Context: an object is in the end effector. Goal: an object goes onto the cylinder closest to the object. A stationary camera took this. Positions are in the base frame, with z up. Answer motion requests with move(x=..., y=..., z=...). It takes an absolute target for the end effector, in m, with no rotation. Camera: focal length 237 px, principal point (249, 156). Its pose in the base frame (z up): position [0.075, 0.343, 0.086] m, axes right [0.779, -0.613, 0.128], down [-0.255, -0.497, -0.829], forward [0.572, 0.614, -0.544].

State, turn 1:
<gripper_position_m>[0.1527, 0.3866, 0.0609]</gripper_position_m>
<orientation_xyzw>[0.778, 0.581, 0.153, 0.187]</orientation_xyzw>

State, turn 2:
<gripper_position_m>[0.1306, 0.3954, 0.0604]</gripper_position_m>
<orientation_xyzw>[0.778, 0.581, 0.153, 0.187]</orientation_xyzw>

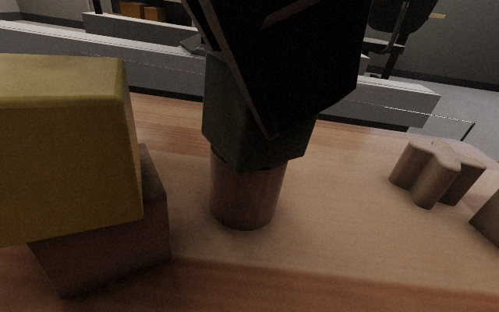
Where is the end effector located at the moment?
[0.1306, 0.3954, 0.0604]
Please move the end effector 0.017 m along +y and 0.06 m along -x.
move(x=0.0706, y=0.4124, z=0.0604)
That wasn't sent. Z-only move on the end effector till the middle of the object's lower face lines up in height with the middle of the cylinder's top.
move(x=0.1306, y=0.3954, z=0.0592)
